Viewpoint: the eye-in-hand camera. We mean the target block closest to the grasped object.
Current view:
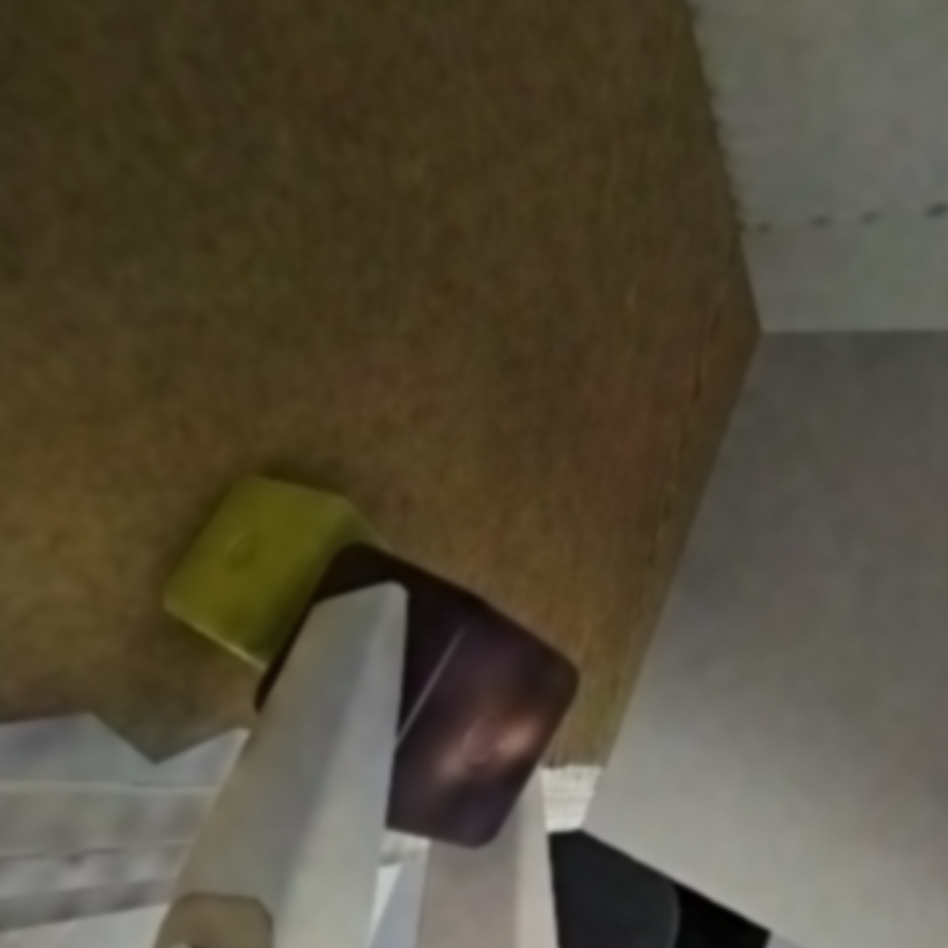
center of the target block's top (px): [349, 613]
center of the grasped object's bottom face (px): [358, 649]
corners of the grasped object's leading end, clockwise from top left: [341, 531], [456, 606], [373, 749], [240, 702]
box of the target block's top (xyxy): [251, 497, 425, 714]
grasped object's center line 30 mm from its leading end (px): [460, 723]
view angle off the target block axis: 47°
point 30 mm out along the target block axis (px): [469, 660]
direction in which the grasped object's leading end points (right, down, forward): [-0.56, -0.30, 0.77]
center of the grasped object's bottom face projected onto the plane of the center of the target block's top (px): [333, 638]
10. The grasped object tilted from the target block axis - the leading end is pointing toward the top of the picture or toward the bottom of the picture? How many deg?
up, 7°
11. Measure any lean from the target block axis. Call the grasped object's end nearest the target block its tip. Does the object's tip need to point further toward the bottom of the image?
Yes
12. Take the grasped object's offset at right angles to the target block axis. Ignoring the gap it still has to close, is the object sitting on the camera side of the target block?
Yes
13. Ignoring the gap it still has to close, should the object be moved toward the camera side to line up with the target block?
No
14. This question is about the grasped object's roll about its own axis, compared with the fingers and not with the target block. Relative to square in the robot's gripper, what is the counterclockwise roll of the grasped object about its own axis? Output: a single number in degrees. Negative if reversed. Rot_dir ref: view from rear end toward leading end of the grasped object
8
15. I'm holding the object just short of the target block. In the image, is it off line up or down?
down
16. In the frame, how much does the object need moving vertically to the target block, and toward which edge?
6.0 mm, toward the top edge
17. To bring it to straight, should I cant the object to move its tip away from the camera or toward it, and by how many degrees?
Tip toward the camera, 9°
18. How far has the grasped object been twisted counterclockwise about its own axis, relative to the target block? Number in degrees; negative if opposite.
8
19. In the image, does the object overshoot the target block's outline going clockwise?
No.
